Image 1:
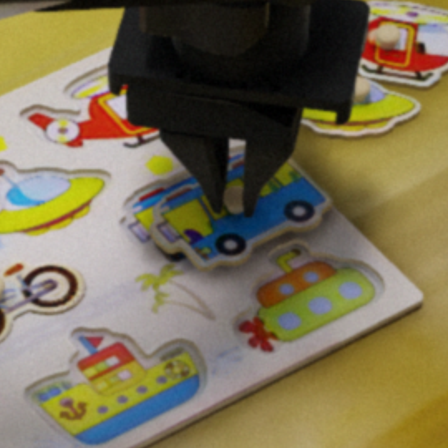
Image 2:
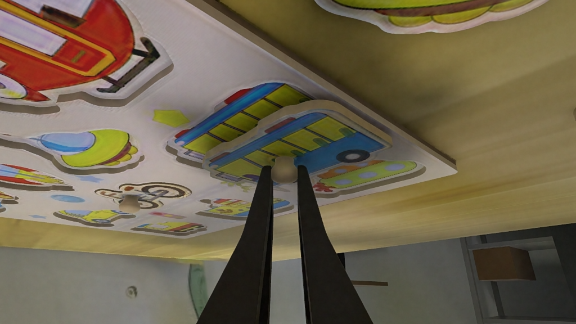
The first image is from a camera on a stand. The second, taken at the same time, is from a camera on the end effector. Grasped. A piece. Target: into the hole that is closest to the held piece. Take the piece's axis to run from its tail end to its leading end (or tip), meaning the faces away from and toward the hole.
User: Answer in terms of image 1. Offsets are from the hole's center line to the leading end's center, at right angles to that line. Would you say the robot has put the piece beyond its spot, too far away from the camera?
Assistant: No

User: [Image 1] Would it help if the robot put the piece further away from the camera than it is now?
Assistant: Yes

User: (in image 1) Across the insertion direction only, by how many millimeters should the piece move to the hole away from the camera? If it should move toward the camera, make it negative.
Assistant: +7.9 mm

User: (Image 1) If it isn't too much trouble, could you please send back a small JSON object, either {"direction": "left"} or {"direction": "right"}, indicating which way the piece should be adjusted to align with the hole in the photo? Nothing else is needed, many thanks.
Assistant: {"direction": "left"}

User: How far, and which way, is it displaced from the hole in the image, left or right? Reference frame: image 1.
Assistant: 12.9 mm right

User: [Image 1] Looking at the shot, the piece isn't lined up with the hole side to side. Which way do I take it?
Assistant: Left
